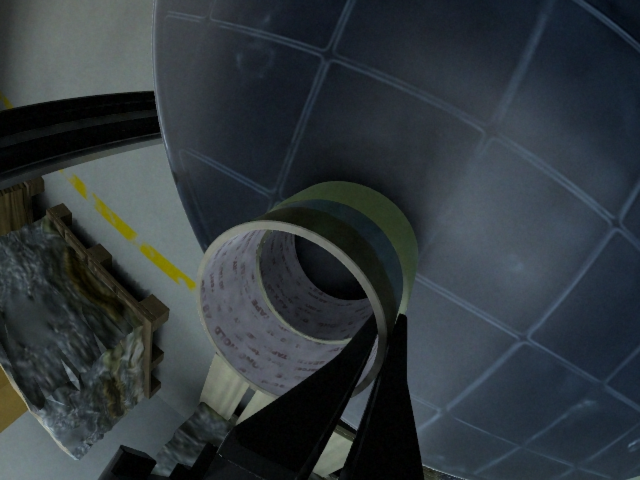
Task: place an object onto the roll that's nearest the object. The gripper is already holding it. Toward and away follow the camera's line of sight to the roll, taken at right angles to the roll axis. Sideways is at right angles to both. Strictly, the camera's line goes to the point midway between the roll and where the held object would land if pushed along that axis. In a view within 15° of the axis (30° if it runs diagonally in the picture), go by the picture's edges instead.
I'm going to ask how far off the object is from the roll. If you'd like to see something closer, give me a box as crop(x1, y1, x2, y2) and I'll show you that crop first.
crop(200, 130, 510, 440)
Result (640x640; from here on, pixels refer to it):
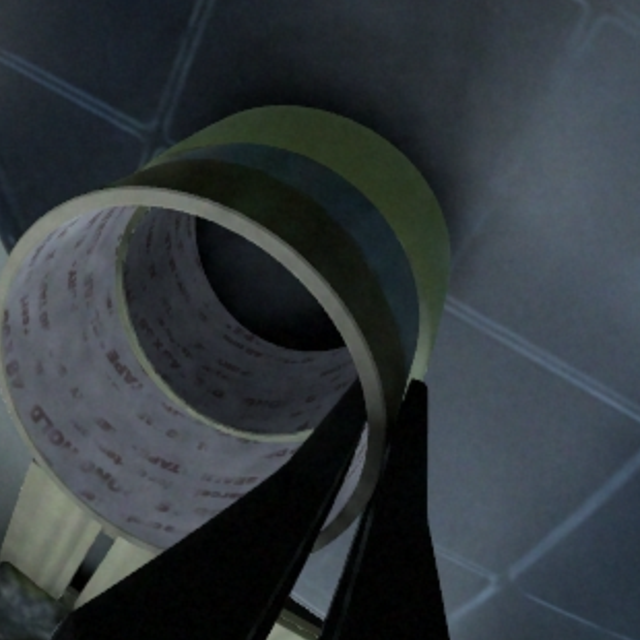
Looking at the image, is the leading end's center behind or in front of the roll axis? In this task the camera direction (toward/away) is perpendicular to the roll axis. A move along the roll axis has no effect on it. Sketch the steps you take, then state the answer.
Leading end at [250, 310], roll at [245, 322]
Gap along the axis ≈ 5.3 mm
Pushed straight on, it lands at [257, 300]
Its miss has a component of 24.6 px toward the viewer
Scale that way ≈ 3.05 px/mm
Offset = 24.6 / 3.05 = 8.1 mm
Answer: in front
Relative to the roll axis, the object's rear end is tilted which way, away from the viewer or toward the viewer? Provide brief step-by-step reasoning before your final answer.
If it were straight, the object would be seen about 37° from end-on
It's seen about 31° from end-on
Its rear end leans 37 - 31 = 6° toward the viewer, so its leading end points away from the viewer
Answer: toward
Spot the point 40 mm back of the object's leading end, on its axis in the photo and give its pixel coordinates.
[182, 385]
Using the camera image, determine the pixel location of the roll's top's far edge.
[170, 420]
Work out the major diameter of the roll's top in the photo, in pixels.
360 px
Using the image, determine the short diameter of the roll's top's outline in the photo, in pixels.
290 px
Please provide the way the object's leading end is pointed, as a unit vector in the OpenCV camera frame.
[0.35, -0.27, 0.90]
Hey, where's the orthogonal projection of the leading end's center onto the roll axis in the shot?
[238, 332]
